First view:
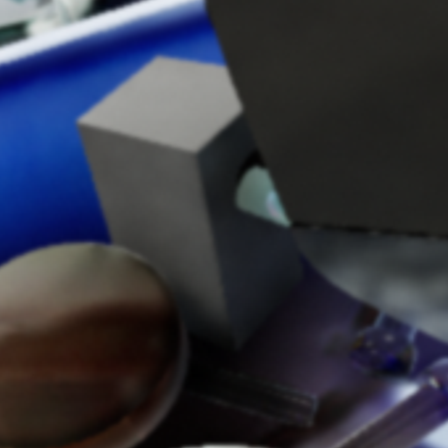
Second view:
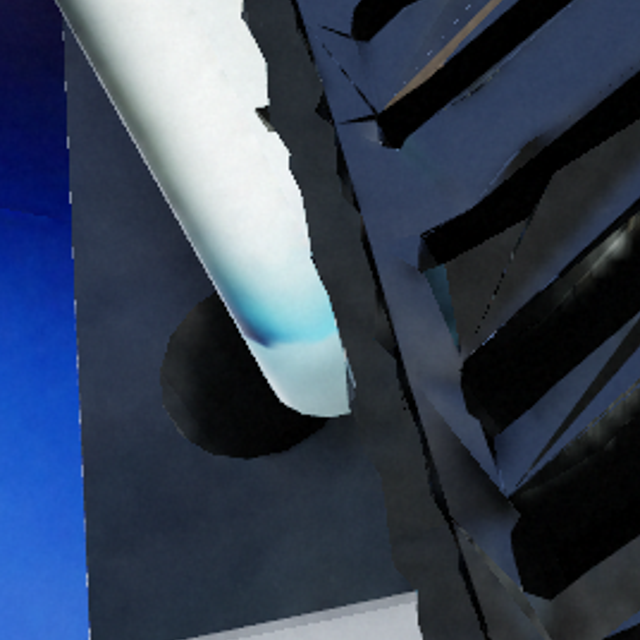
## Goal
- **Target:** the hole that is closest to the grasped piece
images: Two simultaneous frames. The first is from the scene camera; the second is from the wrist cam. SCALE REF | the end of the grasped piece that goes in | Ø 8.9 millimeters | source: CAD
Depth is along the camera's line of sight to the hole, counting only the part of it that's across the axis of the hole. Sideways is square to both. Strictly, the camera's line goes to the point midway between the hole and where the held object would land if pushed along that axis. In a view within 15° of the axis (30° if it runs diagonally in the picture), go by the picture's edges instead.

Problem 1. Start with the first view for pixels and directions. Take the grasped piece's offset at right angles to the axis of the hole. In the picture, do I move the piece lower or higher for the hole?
Move it higher in the picture.
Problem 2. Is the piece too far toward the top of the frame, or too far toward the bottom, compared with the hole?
Too far toward the bottom
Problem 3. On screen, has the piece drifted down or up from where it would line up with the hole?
Down
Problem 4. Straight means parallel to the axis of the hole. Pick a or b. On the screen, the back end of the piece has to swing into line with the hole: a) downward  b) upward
b
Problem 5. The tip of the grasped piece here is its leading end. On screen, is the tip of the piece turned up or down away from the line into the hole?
up
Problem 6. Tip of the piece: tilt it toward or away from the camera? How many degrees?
Away, 3°
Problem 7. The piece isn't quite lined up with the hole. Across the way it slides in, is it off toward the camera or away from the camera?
toward
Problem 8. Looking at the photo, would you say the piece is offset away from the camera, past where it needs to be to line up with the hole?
No
